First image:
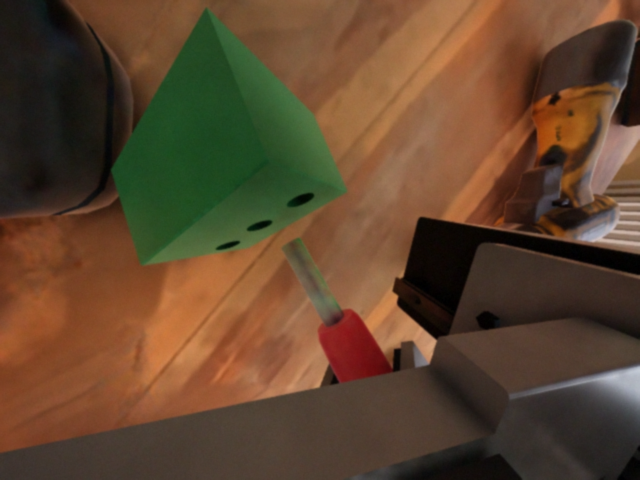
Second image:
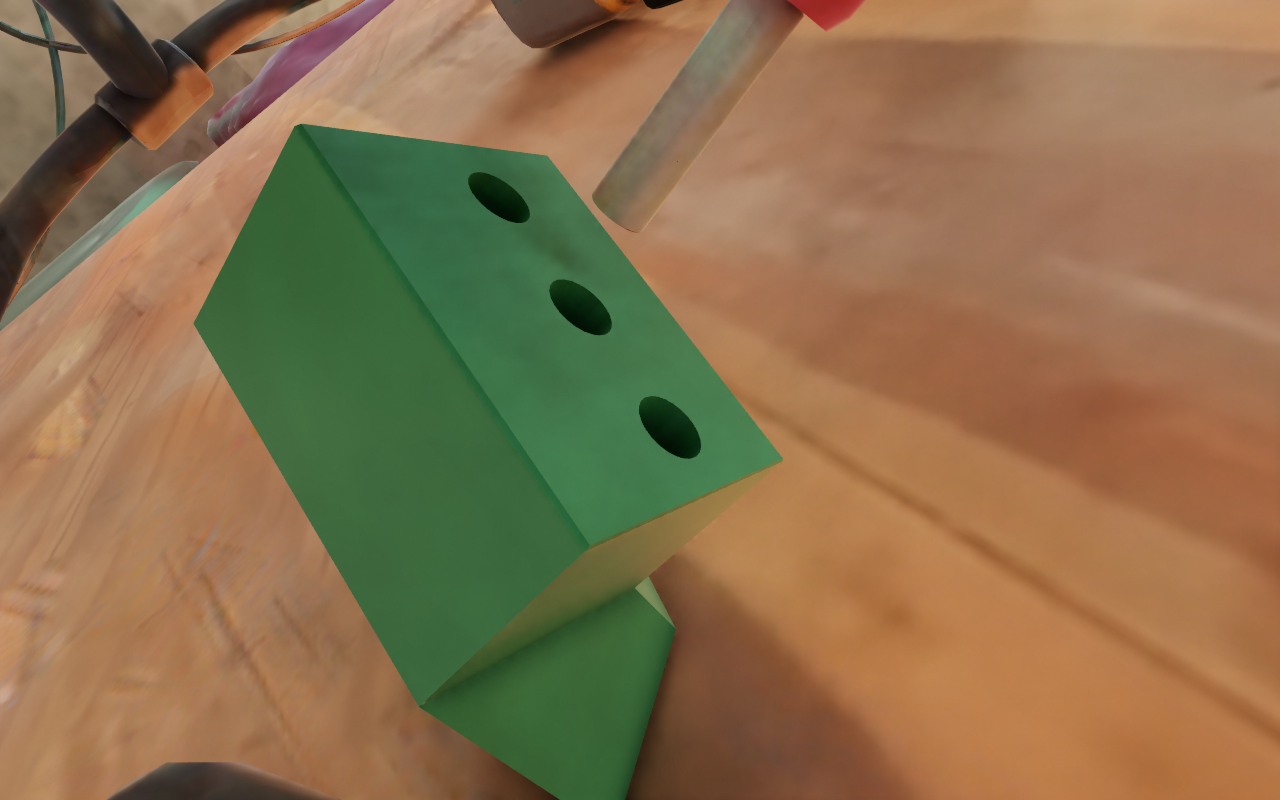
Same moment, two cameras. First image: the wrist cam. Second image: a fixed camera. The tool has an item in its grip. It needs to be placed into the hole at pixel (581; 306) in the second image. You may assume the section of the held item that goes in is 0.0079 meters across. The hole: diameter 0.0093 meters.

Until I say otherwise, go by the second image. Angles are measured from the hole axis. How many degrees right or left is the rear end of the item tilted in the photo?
3° left.
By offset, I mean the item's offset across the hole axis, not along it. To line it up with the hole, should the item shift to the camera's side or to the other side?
the camera's side
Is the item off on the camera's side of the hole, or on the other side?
the other side
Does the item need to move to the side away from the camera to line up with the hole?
No
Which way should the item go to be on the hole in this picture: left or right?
right
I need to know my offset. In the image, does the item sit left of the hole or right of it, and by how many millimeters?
Left of it, 3.9 mm
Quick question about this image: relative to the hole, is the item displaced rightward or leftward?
It's displaced leftward.
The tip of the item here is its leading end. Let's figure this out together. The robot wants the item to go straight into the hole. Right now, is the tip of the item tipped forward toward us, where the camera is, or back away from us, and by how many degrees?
Forward toward us, 7 degrees.
